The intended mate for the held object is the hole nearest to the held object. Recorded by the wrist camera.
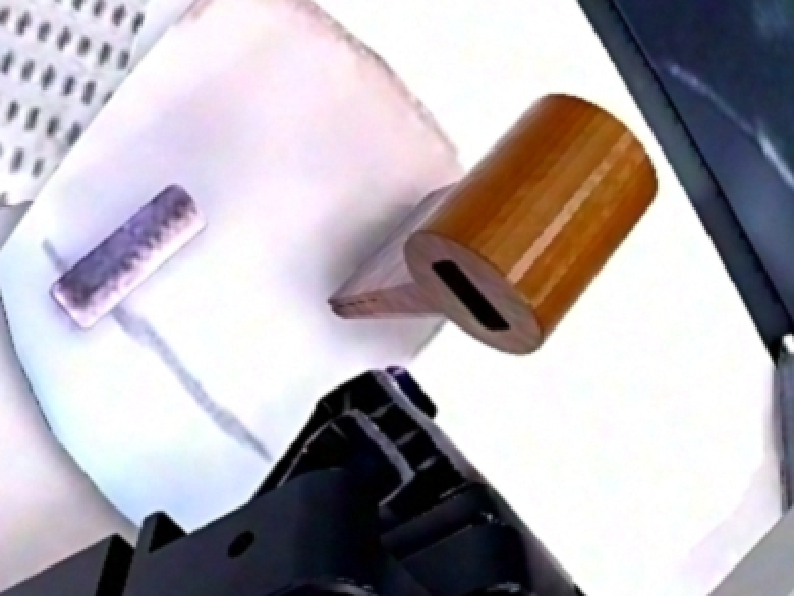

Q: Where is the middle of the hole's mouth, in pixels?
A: (470, 296)

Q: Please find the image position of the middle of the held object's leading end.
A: (416, 385)

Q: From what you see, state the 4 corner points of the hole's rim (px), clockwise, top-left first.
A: (427, 263), (451, 259), (513, 329), (487, 331)

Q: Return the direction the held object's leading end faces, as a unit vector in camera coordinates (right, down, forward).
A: [0.62, -0.62, 0.47]

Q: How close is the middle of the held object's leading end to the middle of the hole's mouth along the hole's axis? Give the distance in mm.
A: 19 mm

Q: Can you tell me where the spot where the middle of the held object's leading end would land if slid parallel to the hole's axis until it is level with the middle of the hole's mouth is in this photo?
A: (479, 312)

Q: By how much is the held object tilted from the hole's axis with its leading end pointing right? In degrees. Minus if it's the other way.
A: 0

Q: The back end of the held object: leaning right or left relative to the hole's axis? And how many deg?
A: 0°

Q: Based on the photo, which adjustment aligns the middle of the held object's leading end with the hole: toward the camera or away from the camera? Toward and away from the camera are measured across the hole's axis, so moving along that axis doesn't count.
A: Toward

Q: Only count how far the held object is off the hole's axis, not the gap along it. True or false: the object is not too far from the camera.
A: False

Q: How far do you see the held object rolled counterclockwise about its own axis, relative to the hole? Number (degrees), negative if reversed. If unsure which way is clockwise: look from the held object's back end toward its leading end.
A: -8

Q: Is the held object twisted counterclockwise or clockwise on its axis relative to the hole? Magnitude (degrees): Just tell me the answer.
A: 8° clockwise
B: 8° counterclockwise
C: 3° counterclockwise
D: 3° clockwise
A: A

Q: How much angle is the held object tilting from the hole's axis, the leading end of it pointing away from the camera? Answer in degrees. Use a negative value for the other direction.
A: 0
